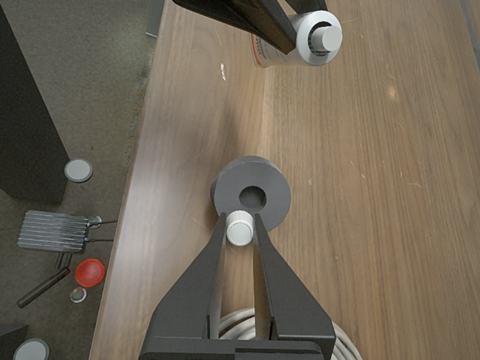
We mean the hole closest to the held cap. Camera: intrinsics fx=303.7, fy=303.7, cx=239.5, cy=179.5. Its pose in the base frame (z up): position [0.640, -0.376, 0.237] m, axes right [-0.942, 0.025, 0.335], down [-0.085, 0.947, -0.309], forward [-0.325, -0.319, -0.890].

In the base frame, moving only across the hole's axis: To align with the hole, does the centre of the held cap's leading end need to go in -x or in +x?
-x

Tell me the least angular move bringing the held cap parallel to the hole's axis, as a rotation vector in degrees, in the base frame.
[-5, 0, 2]

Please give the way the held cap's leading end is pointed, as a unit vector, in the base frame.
[-0.30, -0.45, -0.84]

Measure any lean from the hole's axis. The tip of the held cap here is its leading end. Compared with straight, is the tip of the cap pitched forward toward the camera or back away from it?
The tip is pitched back away from the camera.

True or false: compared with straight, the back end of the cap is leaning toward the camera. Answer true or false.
true

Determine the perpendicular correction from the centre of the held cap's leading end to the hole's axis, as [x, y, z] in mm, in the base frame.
[-8.2, -3.7, 5.4]

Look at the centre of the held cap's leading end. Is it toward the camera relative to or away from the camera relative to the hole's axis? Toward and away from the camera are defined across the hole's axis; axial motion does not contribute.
Away

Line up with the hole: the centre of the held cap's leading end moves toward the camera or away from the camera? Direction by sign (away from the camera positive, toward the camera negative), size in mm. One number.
-3.5
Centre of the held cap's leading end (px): (239, 224)
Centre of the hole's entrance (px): (252, 199)
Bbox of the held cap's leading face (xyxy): [225, 210, 254, 238]
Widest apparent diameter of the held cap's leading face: 29 px
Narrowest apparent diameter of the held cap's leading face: 28 px
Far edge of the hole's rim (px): (254, 212)
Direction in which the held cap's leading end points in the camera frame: [-0.01, -0.14, 0.99]
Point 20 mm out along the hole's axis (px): (254, 208)
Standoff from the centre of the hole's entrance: 35.0 mm
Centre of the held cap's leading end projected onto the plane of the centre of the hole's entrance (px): (239, 205)
